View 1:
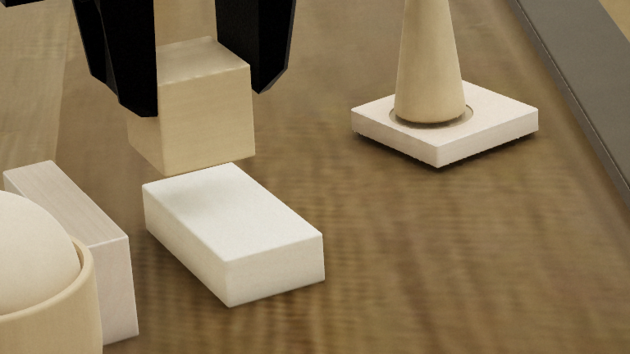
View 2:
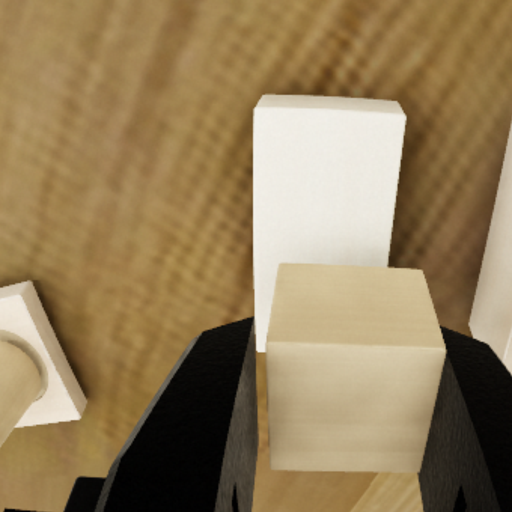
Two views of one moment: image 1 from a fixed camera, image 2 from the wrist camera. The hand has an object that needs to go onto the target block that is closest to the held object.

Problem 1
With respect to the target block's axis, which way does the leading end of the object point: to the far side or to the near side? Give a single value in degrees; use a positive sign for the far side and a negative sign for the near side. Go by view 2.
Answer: 1.2
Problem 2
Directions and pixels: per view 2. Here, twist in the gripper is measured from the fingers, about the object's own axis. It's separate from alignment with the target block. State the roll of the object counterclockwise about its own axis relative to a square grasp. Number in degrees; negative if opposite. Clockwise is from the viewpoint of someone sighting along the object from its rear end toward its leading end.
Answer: 0.3
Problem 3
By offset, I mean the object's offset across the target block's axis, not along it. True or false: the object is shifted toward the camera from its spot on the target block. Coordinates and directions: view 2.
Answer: False
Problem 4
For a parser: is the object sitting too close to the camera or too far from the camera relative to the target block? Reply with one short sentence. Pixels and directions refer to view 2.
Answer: It is too far from the camera.
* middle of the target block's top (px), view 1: x=228, y=207
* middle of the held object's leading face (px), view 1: x=191, y=150
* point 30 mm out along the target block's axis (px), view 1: x=220, y=110
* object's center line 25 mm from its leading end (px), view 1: x=185, y=68
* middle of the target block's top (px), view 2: x=321, y=244
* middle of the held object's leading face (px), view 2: x=346, y=325
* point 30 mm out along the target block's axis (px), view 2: x=320, y=319
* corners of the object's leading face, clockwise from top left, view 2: x=278, y=261, x=423, y=268, x=404, y=380, x=278, y=377
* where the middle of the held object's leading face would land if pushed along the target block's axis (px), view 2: x=343, y=287
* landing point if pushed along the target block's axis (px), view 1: x=196, y=199
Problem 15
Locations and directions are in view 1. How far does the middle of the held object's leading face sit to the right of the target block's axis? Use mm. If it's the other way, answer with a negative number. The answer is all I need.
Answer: -9.1
